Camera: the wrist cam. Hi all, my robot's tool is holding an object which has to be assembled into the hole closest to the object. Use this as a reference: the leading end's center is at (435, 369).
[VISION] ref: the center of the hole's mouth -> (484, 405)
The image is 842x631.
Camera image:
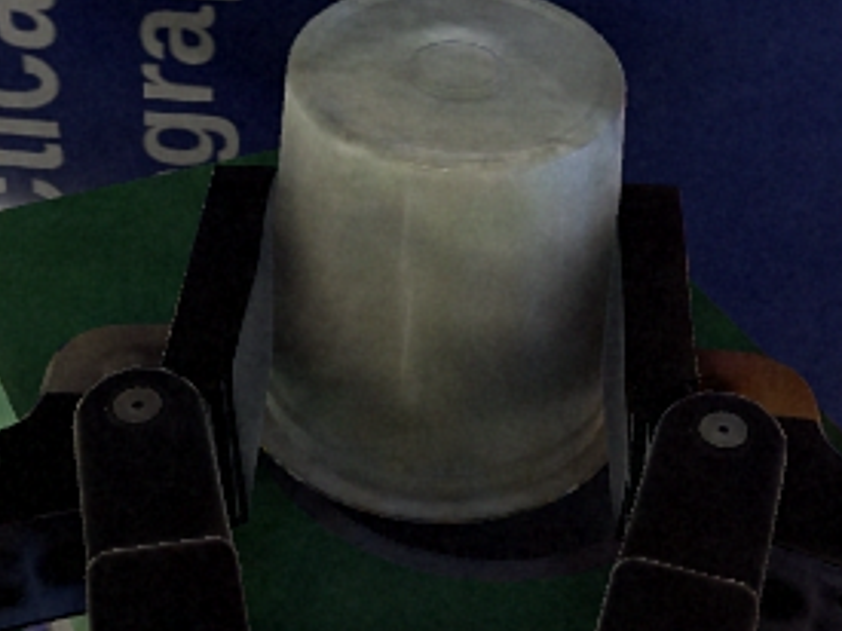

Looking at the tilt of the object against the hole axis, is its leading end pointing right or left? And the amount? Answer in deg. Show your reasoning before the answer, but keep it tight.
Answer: Leading end at (435, 369)
30 mm back along its center line: (450, 178)
If it were straight, that would be at (449, 169)
The difference has a component of 1.8 px right
At about 8.78 px/mm, that's 1.8 / 8.78 = 0.2 mm
Its rear end leans asin(0.2 / 30) = 0° that way
=> 0 degrees
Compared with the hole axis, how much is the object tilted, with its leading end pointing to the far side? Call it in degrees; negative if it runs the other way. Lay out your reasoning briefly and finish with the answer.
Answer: Leading end at (435, 369)
30 mm back along its center line: (450, 178)
If it were straight, that would be at (449, 169)
The difference has a component of 8.6 px to the near side
At about 4.87 px/mm, that's 8.6 / 4.87 = 1.8 mm
Its rear end leans asin(1.8 / 30) = 3° that way, so its leading end points to the far side
=> 3
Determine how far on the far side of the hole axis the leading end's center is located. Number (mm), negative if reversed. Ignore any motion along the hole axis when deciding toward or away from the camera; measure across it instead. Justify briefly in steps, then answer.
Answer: Leading end at (435, 369), hole at (484, 405)
Gap along the axis ≈ 1.8 mm
Pushed straight in, it lands at (434, 379)
Its miss has a component of 21.1 px to the far side
Scale that way ≈ 5.29 px/mm
Offset = 21.1 / 5.29 = 4.0 mm
=> 4.0
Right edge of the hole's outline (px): (692, 422)
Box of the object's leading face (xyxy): [234, 240, 635, 524]
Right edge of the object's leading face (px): (637, 386)
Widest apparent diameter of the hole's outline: 416 px
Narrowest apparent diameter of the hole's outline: 279 px
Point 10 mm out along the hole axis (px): (490, 342)
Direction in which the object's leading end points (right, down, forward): [-0.07, 0.76, 0.64]
